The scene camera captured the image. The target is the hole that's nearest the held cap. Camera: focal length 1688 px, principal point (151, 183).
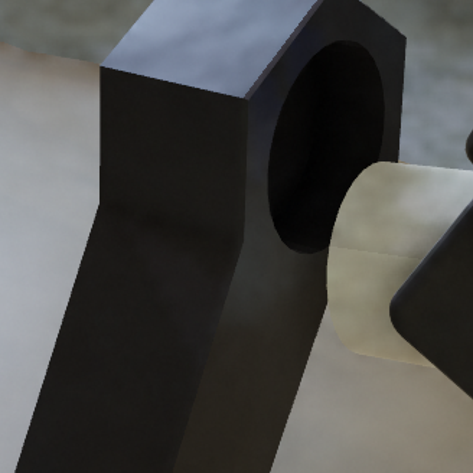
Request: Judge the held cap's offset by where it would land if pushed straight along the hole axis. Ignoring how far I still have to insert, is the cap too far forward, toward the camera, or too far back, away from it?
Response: It's too far back.
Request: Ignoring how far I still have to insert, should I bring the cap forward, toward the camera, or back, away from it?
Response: I should bring it forward.
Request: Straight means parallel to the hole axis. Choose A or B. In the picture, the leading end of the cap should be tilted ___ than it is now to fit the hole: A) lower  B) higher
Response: B
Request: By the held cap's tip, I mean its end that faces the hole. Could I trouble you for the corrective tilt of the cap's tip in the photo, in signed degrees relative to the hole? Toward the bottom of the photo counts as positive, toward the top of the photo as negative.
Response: -7°
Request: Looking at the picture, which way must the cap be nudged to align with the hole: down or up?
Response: Up
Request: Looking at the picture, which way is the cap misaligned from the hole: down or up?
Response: Down
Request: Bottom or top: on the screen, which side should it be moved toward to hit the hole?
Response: top
